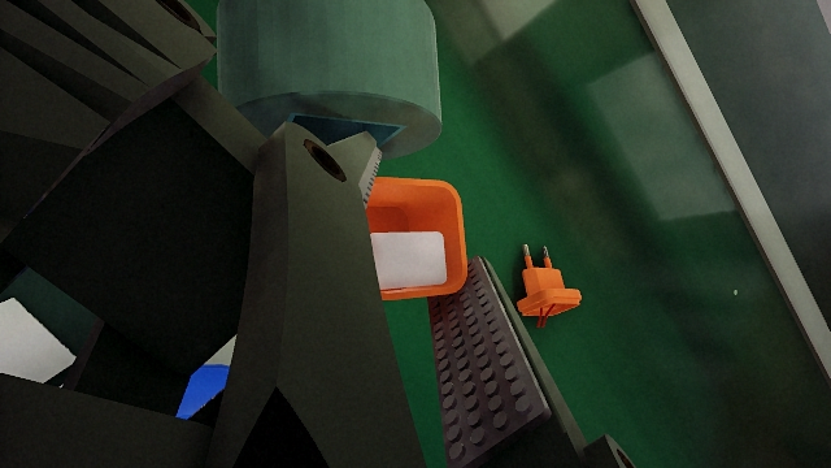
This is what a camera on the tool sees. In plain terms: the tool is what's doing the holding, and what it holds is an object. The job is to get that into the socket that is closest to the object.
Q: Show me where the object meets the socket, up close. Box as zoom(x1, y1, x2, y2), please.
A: zoom(190, 0, 560, 370)
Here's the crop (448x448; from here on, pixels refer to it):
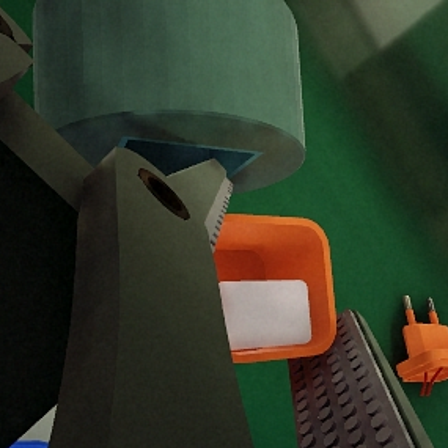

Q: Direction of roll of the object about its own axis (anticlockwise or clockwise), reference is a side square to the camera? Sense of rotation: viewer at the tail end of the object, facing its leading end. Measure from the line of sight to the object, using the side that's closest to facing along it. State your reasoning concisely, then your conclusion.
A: Across its leading end, its midline runs from [187, 229] to [283, 233]
Square to the camera, that would run from [184, 235] to [291, 228]
So it's rolled about 27° clockwise
=> clockwise

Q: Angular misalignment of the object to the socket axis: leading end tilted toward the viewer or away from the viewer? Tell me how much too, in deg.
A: 2° away

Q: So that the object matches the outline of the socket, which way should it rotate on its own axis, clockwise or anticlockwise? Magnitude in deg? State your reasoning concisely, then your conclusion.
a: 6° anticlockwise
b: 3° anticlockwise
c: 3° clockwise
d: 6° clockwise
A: Across its leading end, its midline runs from [187, 229] to [283, 233]
Matched to the socket, that would run from [186, 230] to [285, 233]
So it's rolled about 3° clockwise
=> b

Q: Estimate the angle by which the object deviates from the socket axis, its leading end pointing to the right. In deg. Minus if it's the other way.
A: -1

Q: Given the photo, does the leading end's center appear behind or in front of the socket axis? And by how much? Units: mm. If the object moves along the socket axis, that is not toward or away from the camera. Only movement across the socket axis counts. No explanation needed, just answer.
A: 13.7 mm in front

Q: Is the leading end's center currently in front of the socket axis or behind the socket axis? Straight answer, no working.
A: in front
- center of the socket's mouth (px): [177, 166]
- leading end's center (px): [238, 231]
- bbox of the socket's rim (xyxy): [106, 139, 255, 187]
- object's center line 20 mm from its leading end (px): [243, 309]
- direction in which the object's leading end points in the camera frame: [-0.08, -0.99, 0.11]
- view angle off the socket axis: 72°
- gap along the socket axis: 21.9 mm
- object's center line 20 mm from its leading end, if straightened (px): [242, 309]
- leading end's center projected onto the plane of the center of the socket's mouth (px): [233, 149]
